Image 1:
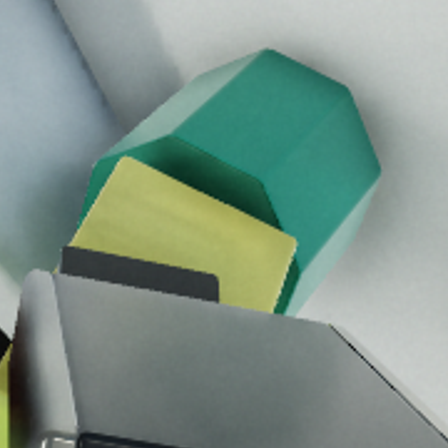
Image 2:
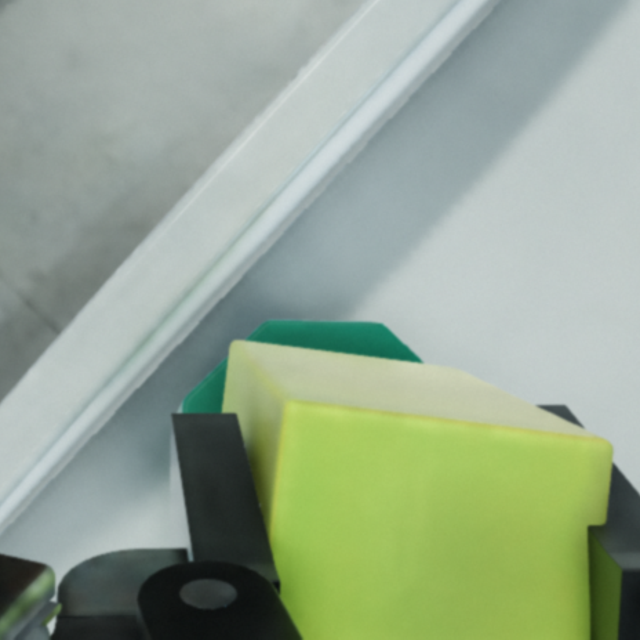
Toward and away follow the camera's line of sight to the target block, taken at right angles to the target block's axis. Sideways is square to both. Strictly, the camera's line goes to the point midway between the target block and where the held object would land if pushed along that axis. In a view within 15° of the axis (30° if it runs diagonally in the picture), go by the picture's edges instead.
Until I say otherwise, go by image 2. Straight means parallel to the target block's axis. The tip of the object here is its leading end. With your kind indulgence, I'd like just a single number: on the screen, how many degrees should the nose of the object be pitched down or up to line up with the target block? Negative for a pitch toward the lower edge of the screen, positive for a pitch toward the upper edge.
-11.3°
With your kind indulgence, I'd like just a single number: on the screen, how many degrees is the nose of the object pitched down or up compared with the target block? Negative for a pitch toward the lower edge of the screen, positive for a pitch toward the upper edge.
+11.3°
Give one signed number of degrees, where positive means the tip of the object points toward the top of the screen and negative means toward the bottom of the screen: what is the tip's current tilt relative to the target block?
11.3
